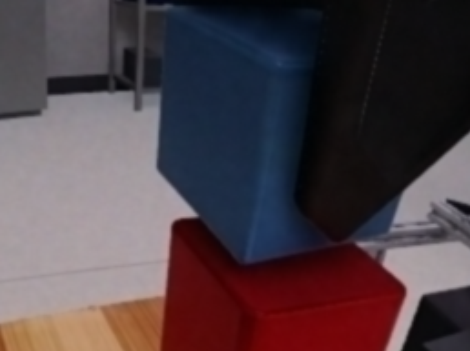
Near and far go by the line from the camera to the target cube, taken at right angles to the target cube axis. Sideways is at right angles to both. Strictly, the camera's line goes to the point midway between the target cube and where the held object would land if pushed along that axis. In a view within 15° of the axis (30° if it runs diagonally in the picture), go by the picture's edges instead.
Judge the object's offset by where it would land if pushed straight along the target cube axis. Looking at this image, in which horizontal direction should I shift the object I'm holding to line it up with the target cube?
To the right.
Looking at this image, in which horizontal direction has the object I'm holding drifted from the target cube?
To the left.
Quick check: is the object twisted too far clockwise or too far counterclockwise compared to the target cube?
counterclockwise
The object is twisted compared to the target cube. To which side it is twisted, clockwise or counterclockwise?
Counterclockwise
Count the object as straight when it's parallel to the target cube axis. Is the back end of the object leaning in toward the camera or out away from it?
toward
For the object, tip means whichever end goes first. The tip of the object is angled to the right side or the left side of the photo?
It is angled to the left side.
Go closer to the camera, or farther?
Closer.
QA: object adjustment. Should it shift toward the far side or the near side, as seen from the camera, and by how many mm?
Near side, 8 mm
